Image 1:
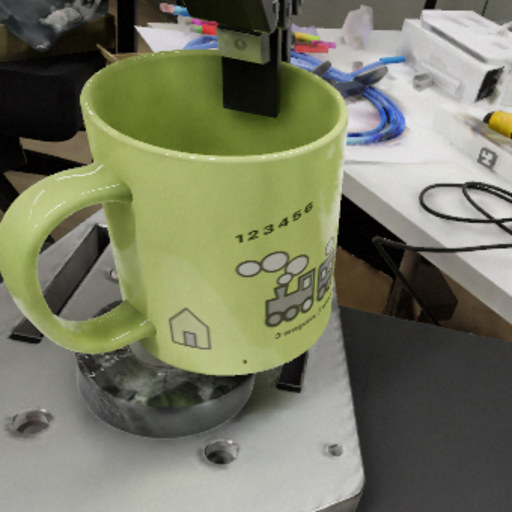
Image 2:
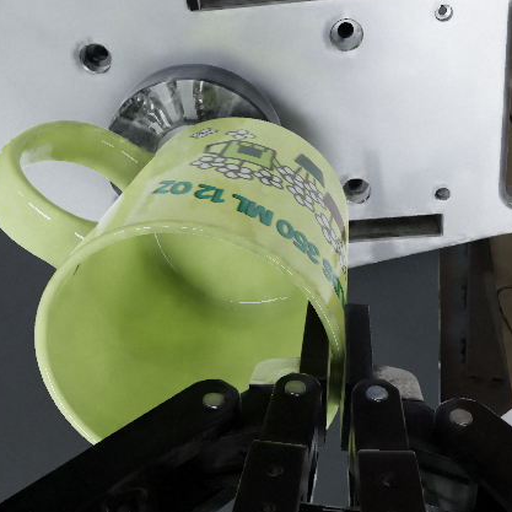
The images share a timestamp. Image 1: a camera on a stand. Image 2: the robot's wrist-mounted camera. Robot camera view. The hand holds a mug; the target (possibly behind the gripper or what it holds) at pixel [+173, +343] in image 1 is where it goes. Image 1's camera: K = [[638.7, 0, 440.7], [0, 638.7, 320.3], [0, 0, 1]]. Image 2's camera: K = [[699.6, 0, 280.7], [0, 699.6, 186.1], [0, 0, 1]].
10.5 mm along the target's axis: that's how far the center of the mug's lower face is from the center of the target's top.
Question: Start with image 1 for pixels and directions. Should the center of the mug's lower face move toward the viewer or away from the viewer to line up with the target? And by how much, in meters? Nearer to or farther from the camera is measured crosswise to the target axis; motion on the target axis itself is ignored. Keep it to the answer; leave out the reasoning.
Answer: 0.0147 m toward

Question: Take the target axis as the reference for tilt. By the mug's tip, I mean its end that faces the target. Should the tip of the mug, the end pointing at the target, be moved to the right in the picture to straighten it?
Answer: No

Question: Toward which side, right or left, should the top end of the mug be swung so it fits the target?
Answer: right

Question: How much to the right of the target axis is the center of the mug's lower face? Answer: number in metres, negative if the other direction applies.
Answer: 0.0224

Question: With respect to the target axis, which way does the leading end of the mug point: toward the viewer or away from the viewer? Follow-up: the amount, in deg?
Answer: 2 degrees away
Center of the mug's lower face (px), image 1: (233, 307)
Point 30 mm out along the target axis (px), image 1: (177, 286)
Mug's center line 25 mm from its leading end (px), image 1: (230, 261)
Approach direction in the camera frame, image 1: [-0.30, 0.76, 0.58]
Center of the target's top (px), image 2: (192, 165)
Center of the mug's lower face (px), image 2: (242, 217)
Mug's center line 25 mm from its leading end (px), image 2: (231, 246)
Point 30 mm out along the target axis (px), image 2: (180, 204)
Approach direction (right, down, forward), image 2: [0.03, -0.49, 0.87]
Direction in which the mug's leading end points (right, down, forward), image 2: [0.11, -0.38, 0.92]
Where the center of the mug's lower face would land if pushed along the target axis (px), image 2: (244, 203)
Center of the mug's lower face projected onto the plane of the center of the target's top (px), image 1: (230, 325)

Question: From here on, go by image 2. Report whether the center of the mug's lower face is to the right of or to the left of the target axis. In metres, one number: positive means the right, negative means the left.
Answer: 0.0239

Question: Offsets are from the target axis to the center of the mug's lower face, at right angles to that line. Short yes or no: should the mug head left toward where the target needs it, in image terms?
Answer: Yes
